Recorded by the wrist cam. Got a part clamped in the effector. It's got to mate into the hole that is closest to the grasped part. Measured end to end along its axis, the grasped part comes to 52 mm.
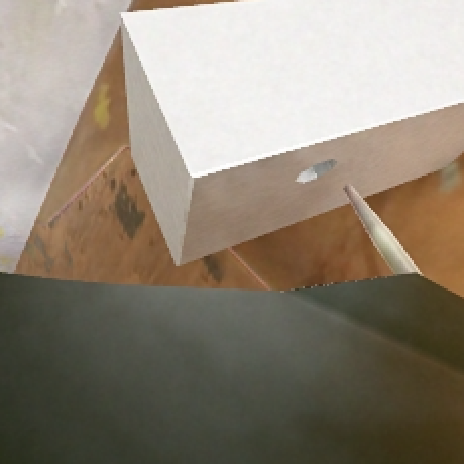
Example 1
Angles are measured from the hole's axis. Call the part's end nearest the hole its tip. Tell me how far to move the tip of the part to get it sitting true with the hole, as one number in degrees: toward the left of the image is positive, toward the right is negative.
-7.8°
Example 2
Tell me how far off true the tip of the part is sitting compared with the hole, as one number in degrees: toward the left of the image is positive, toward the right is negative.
7.8°
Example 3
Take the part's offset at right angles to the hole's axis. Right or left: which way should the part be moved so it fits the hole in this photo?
left
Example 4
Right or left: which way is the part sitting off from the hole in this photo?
right
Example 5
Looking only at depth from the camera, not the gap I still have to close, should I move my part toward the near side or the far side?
Toward the near side.
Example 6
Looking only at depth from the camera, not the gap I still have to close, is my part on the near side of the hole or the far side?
It's on the far side.
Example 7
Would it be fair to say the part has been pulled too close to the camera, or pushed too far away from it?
pushed
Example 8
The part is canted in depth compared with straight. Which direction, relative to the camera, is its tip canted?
Away from the camera
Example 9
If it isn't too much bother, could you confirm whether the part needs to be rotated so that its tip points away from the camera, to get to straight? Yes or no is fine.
No
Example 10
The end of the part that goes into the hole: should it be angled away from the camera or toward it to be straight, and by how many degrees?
Toward the camera, 7.7°
